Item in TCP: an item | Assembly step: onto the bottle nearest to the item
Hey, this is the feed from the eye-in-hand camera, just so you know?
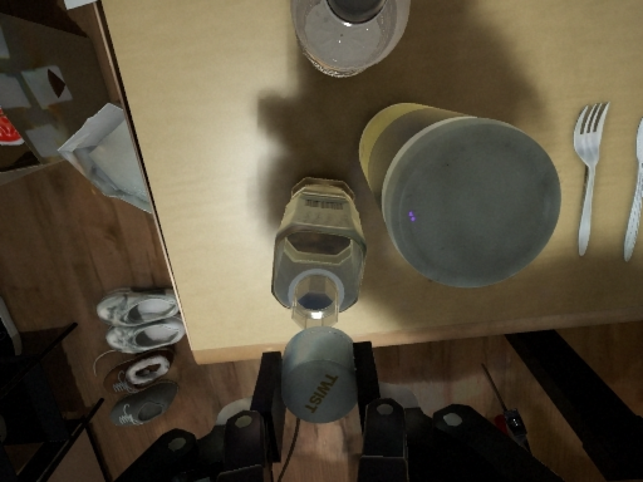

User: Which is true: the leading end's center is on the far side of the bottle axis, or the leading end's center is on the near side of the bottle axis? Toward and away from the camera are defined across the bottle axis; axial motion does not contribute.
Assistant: Near side
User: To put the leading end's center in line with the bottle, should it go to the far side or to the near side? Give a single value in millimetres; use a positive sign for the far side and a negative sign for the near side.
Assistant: 4.9
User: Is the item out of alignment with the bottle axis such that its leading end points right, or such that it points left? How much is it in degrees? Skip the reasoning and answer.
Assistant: 0 degrees
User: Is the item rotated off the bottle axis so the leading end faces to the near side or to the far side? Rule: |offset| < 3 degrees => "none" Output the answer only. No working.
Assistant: none
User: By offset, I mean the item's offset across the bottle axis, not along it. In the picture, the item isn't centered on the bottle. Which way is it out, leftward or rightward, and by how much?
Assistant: Rightward, 3.3 mm
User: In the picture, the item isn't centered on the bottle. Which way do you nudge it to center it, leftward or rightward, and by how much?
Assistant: Leftward, 3.3 mm
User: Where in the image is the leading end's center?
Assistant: (320, 359)
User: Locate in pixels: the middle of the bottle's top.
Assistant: (315, 312)
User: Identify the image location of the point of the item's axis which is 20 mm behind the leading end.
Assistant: (320, 390)
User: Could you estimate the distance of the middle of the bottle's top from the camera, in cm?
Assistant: 23.1 cm
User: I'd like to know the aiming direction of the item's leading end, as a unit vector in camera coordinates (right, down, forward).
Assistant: [0.01, -0.32, 0.95]
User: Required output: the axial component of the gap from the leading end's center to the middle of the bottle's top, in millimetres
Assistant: 48.8 mm
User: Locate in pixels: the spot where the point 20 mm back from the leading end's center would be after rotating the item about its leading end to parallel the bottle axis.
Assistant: (319, 391)
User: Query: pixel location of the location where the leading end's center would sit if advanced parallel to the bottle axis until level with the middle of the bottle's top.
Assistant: (322, 304)
